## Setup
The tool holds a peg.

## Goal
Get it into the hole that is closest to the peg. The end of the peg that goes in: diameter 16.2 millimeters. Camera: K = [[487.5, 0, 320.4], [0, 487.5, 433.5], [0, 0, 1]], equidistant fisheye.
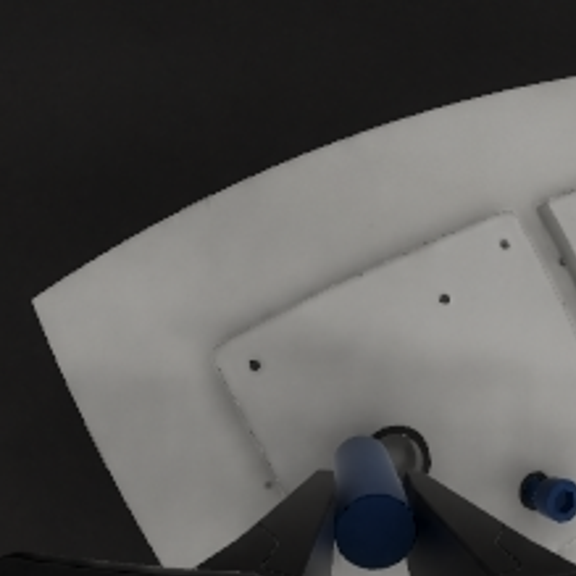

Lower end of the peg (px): (361, 462)
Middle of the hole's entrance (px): (395, 462)
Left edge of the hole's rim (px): (367, 462)
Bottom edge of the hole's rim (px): (395, 491)
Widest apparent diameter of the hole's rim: 57 px
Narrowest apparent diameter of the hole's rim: 54 px
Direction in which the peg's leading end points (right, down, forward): [0.02, -0.21, 0.98]
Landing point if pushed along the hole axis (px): (359, 461)
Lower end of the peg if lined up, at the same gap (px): (398, 463)

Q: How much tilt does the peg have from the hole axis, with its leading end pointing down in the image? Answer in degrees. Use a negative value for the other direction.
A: -10

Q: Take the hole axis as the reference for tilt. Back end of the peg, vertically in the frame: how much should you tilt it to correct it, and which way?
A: 10°, up

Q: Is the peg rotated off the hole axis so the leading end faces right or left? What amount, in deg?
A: Right, 6 degrees

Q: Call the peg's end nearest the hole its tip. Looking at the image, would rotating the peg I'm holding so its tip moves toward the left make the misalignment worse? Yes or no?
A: No
